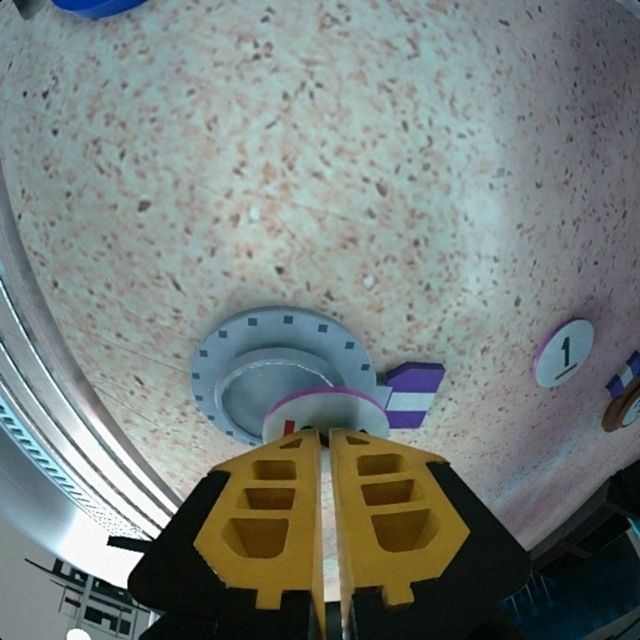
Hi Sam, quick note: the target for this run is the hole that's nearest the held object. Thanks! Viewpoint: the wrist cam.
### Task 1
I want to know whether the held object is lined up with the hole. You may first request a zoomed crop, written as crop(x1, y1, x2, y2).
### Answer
crop(170, 270, 520, 620)
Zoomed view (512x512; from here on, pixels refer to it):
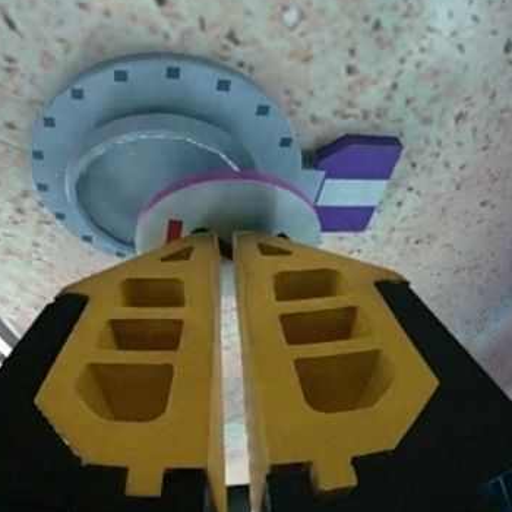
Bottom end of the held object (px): [227, 236]
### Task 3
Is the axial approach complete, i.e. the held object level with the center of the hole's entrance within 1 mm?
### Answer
No
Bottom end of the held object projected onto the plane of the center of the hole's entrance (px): [224, 194]
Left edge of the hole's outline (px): [77, 203]
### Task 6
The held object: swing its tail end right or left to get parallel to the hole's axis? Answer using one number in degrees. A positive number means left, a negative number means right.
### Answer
-1
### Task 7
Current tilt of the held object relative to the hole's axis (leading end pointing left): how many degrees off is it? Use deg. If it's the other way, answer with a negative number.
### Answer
-1
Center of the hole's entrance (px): [162, 205]
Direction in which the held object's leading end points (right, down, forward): [-0.04, -0.49, 0.87]
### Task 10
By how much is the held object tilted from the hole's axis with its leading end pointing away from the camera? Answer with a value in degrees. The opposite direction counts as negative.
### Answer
0
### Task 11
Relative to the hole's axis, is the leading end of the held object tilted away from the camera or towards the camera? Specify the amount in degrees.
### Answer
0°
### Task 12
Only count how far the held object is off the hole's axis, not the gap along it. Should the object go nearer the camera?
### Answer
No
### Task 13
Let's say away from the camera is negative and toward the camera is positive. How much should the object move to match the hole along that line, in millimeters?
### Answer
-3.5 mm
